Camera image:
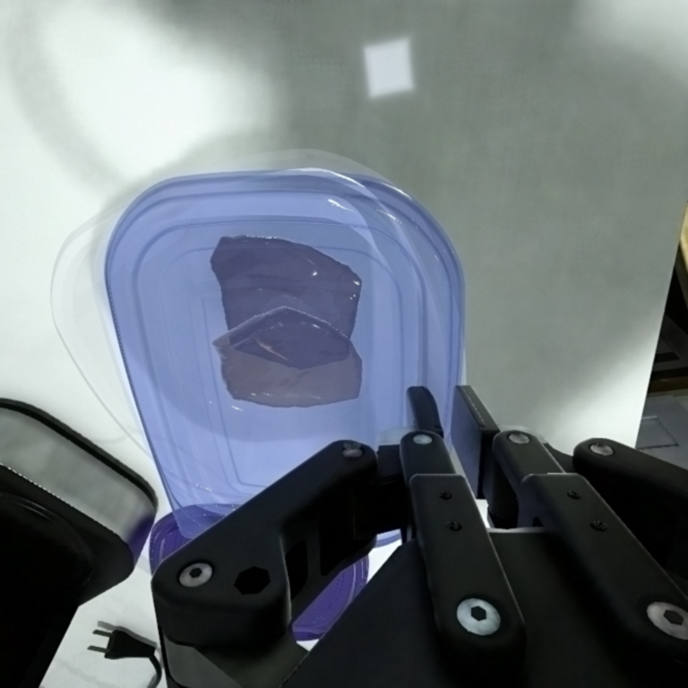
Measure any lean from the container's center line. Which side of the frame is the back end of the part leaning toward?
Left

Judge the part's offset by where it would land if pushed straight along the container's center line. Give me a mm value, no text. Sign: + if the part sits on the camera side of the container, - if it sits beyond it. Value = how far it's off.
6.3

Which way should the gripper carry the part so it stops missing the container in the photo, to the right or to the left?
It should carry it to the left.
